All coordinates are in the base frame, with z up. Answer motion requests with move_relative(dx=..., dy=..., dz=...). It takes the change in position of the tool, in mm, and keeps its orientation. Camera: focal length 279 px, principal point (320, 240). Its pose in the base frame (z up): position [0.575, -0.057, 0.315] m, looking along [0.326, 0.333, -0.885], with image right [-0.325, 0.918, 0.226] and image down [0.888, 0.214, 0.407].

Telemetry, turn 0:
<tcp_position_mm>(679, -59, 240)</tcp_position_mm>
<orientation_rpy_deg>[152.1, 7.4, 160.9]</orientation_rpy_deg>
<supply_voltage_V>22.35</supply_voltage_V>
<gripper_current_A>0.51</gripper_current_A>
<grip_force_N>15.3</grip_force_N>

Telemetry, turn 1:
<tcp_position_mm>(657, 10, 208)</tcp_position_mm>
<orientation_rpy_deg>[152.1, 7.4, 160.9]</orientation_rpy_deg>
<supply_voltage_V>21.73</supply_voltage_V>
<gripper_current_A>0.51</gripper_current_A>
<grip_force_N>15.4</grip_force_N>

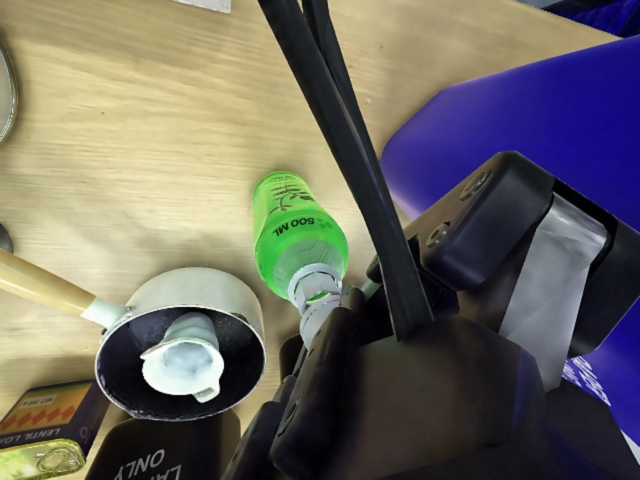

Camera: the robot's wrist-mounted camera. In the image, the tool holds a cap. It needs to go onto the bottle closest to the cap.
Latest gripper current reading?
0.51 A

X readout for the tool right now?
657
